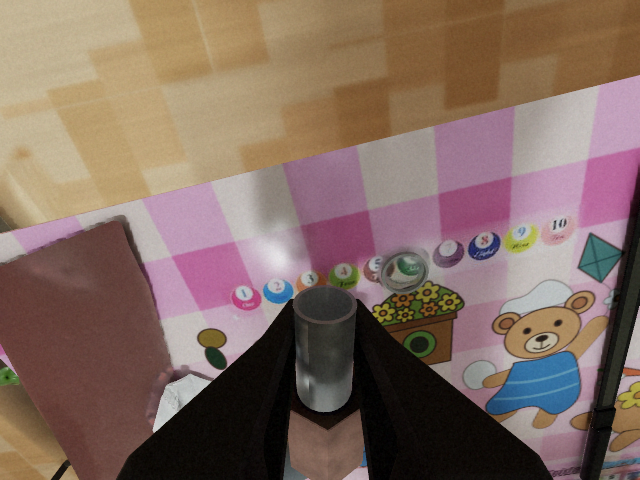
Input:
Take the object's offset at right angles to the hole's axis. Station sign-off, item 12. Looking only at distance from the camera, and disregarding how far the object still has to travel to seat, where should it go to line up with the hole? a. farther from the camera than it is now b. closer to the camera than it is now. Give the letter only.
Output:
a

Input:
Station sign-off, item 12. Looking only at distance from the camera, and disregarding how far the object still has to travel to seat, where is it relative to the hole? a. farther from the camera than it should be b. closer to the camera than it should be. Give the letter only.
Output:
b

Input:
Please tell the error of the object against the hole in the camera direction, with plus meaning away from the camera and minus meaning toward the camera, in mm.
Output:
-3.1 mm
